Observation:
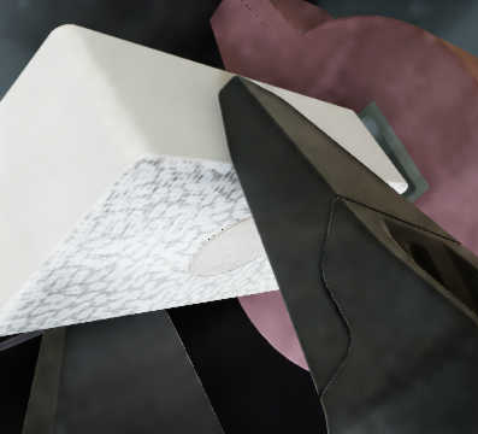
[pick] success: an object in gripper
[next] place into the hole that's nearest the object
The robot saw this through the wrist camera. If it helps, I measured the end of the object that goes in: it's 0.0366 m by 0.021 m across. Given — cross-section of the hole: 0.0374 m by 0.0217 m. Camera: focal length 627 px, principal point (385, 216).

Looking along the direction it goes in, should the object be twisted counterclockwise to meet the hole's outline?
No.
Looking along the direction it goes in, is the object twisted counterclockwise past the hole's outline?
Yes.
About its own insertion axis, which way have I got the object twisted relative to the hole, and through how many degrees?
Counterclockwise, through 3 degrees.
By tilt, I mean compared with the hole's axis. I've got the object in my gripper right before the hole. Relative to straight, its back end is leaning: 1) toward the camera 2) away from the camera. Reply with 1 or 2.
1
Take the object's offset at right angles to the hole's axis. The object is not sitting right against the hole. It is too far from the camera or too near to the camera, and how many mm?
Too near to the camera, by 3.6 mm.
